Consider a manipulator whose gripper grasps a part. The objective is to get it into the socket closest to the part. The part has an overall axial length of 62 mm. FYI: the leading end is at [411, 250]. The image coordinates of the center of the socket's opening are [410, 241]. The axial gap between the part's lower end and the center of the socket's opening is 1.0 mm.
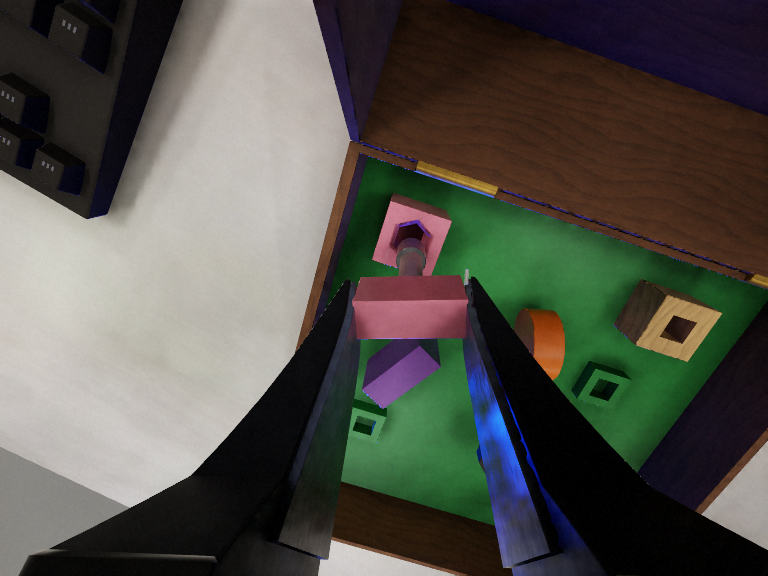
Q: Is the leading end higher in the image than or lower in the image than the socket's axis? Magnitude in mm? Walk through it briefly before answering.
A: Leading end at [411, 250], socket at [410, 241]
Gap along the axis ≈ 1.0 mm
Pushed straight in, it lands at [411, 250]
Its miss has a component of 9.0 px down in the image
Scale that way ≈ 2.36 px/mm
Offset = 9.0 / 2.36 = 3.8 mm
Answer: Lower, 3.8 mm
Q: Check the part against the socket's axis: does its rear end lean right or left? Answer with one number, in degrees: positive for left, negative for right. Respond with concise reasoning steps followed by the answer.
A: Leading end at [411, 250]
50 mm back along its center line: [410, 301]
If it were straight, that would be at [411, 297]
The difference has a component of 0.9 px left
At about 3.45 px/mm, that's 0.9 / 3.45 = 0.3 mm
Its rear end leans asin(0.3 / 50) = 0° that way
Answer: 0
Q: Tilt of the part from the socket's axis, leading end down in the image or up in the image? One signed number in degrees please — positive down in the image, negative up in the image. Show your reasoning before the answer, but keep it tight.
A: Leading end at [411, 250]
50 mm back along its center line: [410, 301]
If it were straight, that would be at [411, 297]
The difference has a component of 4.3 px down in the image
At about 3.18 px/mm, that's 4.3 / 3.18 = 1.4 mm
Its rear end leans asin(1.4 / 50) = 2° that way, so its leading end points up in the image
Answer: -2
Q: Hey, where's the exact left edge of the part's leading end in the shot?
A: [397, 250]
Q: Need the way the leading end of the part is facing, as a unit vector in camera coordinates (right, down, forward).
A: [0.07, -0.38, 0.92]
